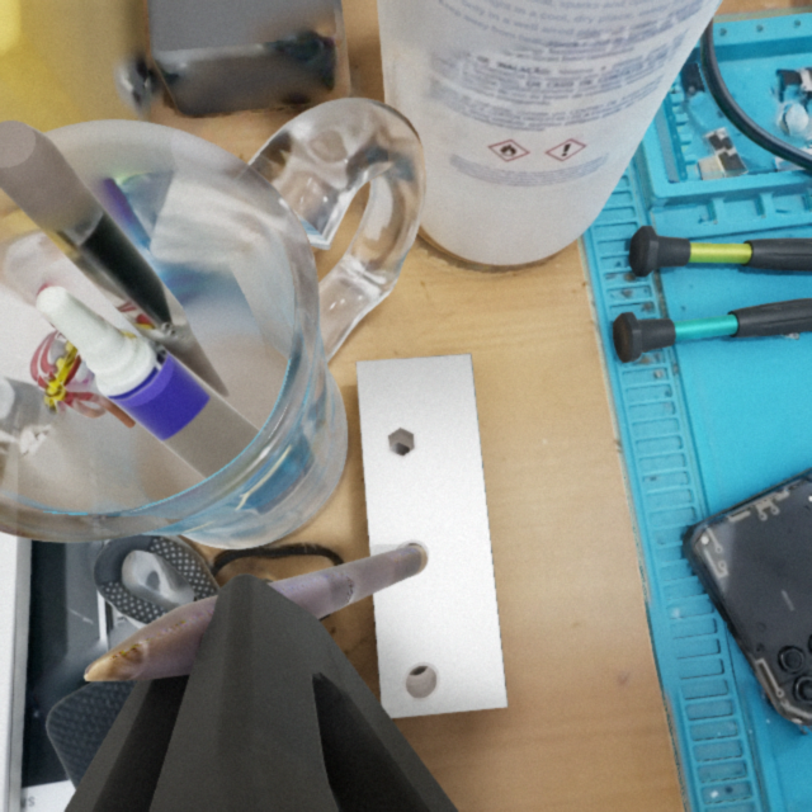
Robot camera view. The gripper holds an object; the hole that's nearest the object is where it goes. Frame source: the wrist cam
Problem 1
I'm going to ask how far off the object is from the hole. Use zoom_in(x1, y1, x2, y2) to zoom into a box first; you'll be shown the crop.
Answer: zoom_in(360, 500, 490, 630)
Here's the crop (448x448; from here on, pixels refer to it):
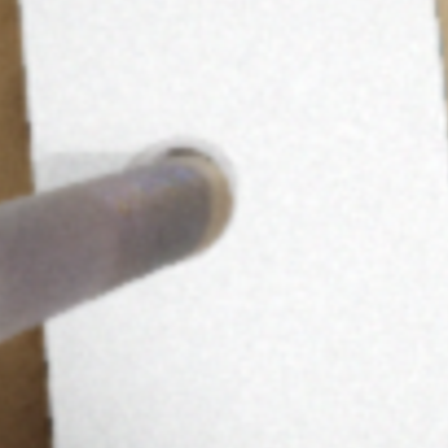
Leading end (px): [187, 205]
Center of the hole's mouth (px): [176, 200]
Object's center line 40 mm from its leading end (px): [36, 259]
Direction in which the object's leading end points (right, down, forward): [0.23, 0.14, 0.96]
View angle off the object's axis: 13°
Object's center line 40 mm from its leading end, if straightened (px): [218, 227]
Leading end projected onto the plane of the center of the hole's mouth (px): [177, 198]
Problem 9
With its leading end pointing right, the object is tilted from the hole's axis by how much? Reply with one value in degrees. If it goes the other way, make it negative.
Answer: 15
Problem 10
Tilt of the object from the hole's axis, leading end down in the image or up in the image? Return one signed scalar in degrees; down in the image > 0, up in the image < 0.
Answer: -3
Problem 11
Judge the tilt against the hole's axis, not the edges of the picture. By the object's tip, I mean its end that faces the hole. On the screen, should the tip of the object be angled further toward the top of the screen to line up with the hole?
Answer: No
